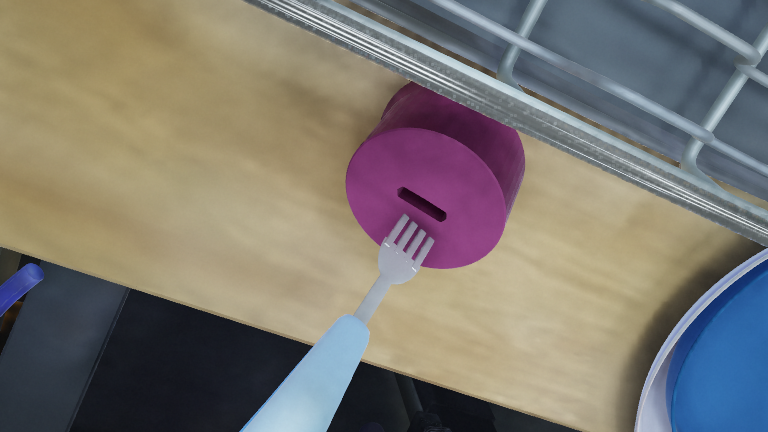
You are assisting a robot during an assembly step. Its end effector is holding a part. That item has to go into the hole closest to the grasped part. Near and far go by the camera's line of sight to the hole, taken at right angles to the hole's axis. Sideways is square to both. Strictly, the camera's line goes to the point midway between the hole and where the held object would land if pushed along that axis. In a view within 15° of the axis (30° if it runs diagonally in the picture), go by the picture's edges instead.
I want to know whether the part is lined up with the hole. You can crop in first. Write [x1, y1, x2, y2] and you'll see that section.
[260, 100, 500, 340]
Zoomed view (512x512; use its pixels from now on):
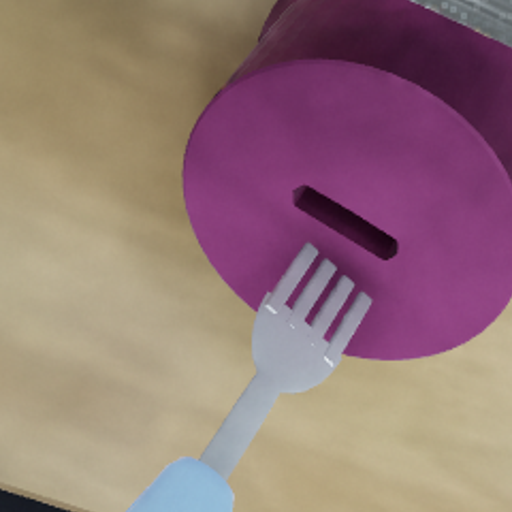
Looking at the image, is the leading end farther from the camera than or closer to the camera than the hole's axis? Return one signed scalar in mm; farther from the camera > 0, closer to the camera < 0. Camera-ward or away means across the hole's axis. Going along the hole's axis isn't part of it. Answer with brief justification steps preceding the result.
Leading end at [339, 271], hole at [345, 222]
Gap along the axis ≈ 2.4 mm
Pushed straight in, it lands at [343, 264]
Its miss has a component of 37.5 px farther from the camera
Scale that way ≈ 3.92 px/mm
Offset = 37.5 / 3.92 = 9.6 mm
Answer: 9.6
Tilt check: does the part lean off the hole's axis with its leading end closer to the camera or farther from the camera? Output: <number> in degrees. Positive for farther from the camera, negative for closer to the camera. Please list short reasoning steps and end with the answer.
Leading end at [339, 271]
50 mm back along its center line: [224, 454]
If it were straight, that would be at [241, 446]
The difference has a component of 16.8 px farther from the camera
At about 3.81 px/mm, that's 16.8 / 3.81 = 4.4 mm
Its tail end leans asin(4.4 / 50) = 5° that way, so its leading end points closer to the camera
Answer: -5
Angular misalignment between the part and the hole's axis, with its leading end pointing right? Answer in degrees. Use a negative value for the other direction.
2
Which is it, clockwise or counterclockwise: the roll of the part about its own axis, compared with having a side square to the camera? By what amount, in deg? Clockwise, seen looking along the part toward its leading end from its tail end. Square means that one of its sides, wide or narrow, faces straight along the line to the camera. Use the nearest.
14 deg clockwise
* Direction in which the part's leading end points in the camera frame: [0.43, -0.60, 0.67]
